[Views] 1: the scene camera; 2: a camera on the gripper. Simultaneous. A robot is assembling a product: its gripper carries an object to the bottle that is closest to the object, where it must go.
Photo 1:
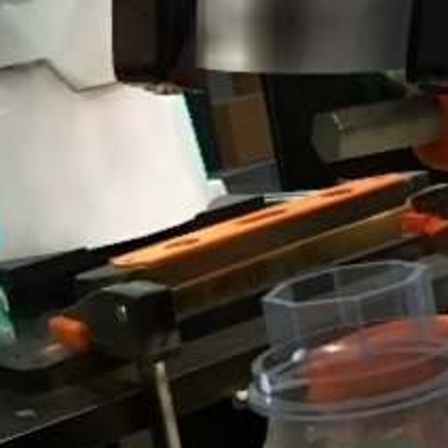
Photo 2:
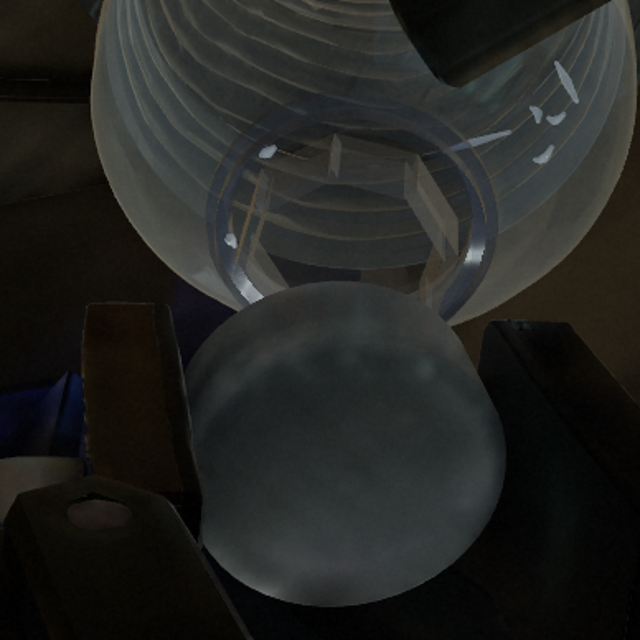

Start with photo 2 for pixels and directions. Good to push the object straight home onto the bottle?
Not yet. Swing the object's rear end 12 deg to the left, pivoting on its leading end. Then push it straight on.
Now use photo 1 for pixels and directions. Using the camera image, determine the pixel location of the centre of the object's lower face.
(301, 65)
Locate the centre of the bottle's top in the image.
(344, 282)
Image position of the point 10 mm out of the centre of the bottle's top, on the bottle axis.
(330, 206)
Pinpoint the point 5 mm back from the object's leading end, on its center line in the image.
(302, 23)
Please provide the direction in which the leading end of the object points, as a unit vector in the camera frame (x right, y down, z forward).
[0.00, 0.95, 0.30]
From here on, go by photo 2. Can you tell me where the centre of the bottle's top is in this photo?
(343, 265)
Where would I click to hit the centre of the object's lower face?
(323, 414)
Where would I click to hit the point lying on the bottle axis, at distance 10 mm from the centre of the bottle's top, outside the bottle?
(338, 316)
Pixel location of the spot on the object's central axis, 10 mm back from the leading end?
(343, 483)
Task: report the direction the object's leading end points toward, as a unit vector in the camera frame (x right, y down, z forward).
[0.00, -0.51, 0.86]
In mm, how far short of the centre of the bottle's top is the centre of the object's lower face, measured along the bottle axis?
27.7 mm
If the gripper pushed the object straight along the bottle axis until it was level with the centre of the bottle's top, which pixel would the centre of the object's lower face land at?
(338, 260)
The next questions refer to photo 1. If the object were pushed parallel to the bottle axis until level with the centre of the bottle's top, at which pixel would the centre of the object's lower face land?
(340, 281)
